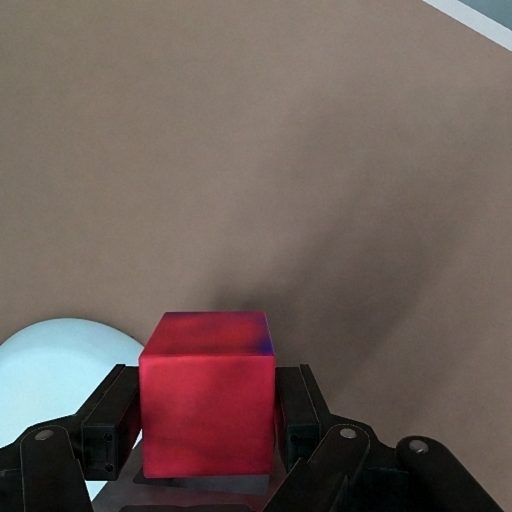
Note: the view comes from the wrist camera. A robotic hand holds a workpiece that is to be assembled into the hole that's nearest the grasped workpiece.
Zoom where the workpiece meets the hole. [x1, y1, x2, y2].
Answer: [40, 252, 300, 512]
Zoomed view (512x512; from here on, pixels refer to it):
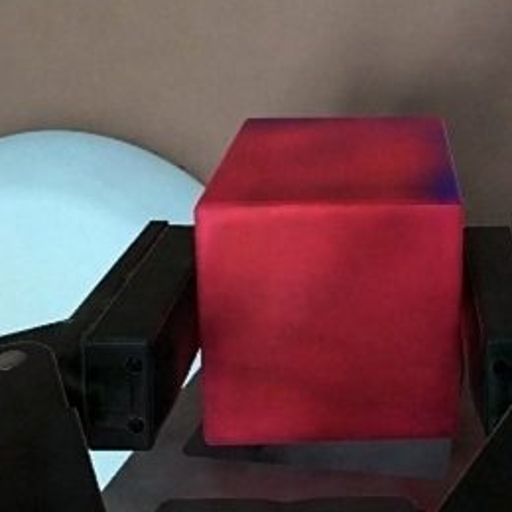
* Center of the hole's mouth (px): (345, 382)
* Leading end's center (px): (340, 362)
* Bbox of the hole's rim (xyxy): [178, 314, 472, 480]
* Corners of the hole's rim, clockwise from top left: (276, 314), (472, 326), (444, 480), (178, 455)
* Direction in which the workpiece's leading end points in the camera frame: [-0.01, 0.98, 0.17]
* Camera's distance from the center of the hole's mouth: 19.0 cm
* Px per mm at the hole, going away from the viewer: 2.6
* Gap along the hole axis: 4.9 mm
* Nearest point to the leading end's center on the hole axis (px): (344, 361)
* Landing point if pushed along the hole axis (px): (340, 382)
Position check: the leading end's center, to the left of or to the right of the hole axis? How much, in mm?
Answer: 1.0 mm left
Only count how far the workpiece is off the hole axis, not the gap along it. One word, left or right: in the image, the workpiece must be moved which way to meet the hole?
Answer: right
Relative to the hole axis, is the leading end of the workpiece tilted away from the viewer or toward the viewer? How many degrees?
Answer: 4.4° away
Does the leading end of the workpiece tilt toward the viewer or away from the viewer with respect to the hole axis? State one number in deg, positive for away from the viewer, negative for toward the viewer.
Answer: 4.4
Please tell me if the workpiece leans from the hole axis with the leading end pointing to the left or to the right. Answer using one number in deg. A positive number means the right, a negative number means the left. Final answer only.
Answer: -1.4
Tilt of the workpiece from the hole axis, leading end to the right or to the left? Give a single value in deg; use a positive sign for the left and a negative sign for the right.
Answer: 1.4
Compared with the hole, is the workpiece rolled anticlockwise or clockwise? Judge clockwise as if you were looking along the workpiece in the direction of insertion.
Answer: Anticlockwise
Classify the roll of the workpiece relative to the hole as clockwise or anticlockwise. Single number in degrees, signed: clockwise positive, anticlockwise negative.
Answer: -11.9
